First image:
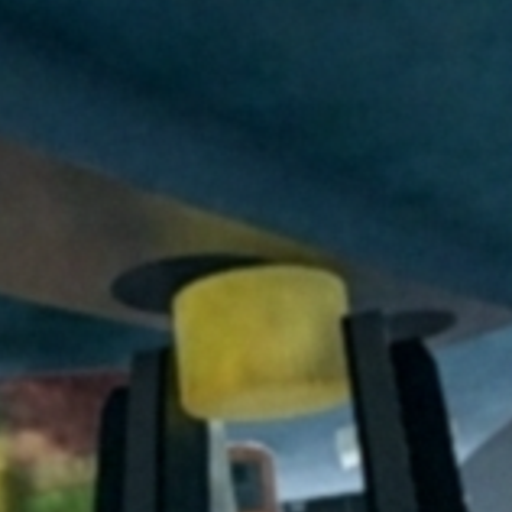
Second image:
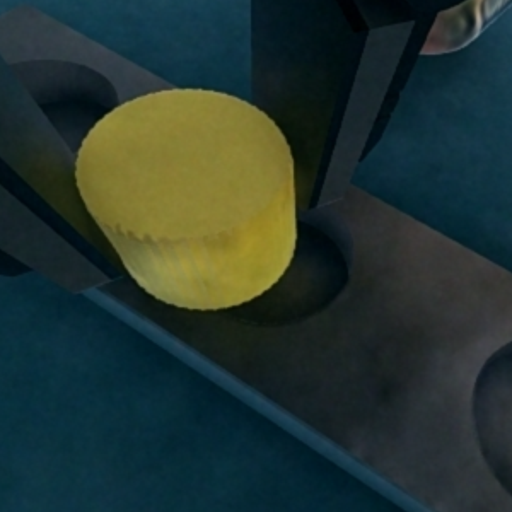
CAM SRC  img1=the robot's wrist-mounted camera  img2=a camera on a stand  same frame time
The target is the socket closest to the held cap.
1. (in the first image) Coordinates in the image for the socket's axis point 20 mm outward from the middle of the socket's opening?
(210, 401)
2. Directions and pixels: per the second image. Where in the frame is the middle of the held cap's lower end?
(213, 237)
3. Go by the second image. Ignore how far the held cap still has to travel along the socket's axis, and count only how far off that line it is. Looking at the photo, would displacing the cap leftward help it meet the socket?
No
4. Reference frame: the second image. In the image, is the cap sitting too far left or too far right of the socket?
Left
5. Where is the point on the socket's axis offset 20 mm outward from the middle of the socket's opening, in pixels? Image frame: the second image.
(262, 169)
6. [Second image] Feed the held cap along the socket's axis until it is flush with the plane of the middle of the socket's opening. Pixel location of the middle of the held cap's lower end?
(214, 241)
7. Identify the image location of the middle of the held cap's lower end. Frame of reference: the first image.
(259, 296)
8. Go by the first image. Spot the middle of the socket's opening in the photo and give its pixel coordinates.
(201, 288)
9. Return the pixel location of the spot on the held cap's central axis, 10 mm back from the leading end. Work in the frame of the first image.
(265, 351)
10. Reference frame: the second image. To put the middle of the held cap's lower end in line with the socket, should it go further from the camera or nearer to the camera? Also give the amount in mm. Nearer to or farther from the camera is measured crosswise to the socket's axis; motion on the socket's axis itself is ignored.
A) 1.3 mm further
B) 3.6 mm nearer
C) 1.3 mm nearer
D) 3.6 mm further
B
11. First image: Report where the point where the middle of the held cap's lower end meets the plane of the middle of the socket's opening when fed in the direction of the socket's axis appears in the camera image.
(258, 289)
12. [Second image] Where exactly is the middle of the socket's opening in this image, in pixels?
(271, 248)
